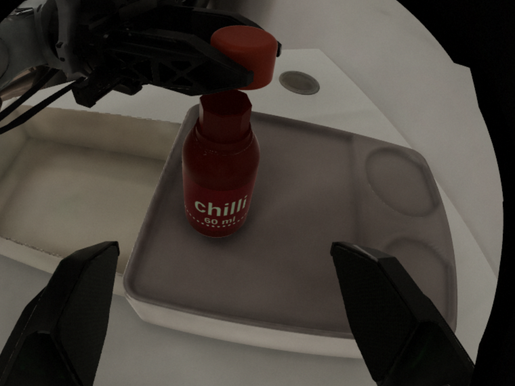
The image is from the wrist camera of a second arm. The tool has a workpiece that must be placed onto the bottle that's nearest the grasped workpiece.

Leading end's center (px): (241, 73)
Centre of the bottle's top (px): (226, 101)
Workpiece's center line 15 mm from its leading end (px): (243, 46)
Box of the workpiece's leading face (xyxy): [209, 58, 272, 90]
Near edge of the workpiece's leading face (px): (240, 90)
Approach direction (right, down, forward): [-0.04, 0.58, 0.82]
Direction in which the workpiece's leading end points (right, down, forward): [-0.03, 0.59, 0.80]
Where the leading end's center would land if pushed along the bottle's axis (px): (239, 88)
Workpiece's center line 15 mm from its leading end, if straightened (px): (244, 46)
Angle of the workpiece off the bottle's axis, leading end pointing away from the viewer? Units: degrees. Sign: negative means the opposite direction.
-1.2
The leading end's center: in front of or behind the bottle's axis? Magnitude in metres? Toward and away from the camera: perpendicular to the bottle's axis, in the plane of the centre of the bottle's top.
Behind, 0.0124 m
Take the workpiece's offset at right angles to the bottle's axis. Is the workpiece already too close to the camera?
No
